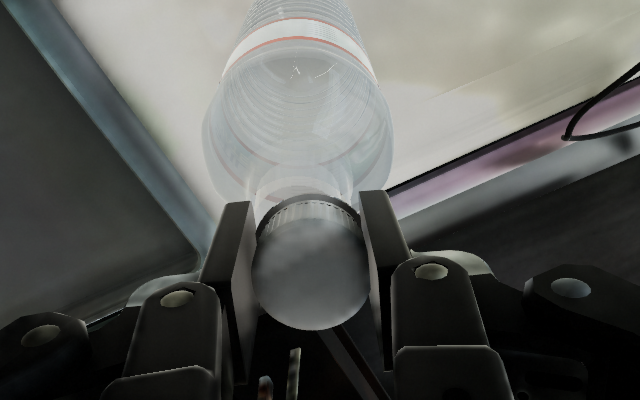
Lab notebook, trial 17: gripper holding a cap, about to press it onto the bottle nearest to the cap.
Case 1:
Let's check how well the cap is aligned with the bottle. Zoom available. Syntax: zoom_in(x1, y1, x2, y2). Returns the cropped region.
zoom_in(200, 140, 430, 370)
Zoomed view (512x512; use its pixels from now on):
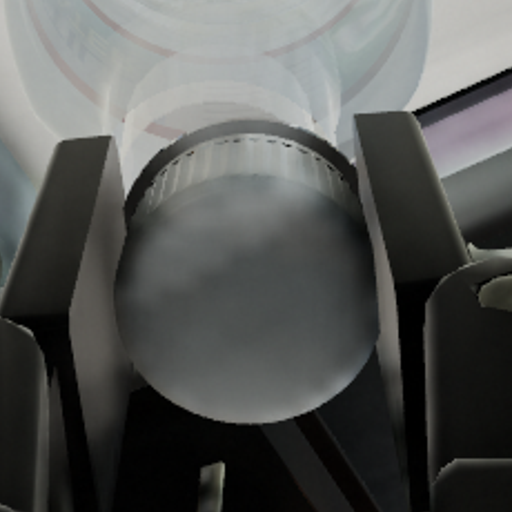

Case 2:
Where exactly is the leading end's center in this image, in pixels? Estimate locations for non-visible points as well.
(249, 240)

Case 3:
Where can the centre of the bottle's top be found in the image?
(218, 190)

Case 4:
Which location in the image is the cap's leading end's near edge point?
(249, 115)

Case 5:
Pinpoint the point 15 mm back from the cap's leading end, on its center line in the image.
(249, 301)

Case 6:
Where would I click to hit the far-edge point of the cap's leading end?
(249, 358)

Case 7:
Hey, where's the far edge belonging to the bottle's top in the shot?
(219, 273)

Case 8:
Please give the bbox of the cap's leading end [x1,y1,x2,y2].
[119, 116, 378, 357]

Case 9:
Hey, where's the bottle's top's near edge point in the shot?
(217, 99)

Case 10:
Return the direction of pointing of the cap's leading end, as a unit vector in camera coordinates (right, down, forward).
[-0.01, -0.29, 0.96]

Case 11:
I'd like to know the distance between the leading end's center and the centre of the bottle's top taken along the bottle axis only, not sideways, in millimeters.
6.9 mm

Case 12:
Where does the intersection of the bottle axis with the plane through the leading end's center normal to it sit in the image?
(218, 225)

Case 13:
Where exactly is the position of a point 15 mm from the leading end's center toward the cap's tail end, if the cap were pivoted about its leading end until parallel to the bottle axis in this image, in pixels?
(252, 332)

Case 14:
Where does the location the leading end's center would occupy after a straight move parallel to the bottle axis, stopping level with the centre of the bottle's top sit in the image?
(248, 204)

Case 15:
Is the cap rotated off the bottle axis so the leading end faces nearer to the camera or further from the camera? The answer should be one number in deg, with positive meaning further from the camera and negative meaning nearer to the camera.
13

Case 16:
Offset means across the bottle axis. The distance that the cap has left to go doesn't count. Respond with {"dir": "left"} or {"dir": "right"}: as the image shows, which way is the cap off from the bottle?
{"dir": "right"}

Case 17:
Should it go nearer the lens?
Yes

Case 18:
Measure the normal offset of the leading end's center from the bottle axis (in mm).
3.8 mm
